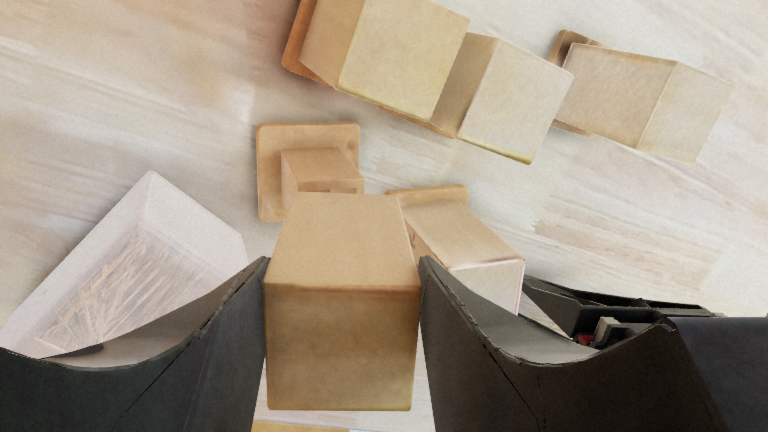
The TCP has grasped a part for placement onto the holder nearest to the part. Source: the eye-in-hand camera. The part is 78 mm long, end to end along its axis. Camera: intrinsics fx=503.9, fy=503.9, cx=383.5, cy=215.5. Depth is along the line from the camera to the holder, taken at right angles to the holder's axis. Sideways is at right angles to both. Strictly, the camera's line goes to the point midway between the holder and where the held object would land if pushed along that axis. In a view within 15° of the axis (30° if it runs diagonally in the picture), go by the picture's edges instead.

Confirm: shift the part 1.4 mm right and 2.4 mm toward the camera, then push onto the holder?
Not yet. Tilt the part's rear end 12° right and 11° away from the camera, pivoting on its leading end. Then make that move, and slide it straight on.

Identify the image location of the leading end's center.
(345, 240)

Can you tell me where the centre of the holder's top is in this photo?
(331, 211)

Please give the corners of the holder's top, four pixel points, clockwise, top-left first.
(297, 181), (366, 177), (363, 238), (297, 244)

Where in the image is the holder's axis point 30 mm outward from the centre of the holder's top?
(348, 240)

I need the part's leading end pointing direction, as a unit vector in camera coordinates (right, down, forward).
[-0.06, -0.35, 0.93]

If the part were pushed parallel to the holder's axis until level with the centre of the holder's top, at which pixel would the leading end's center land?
(331, 216)
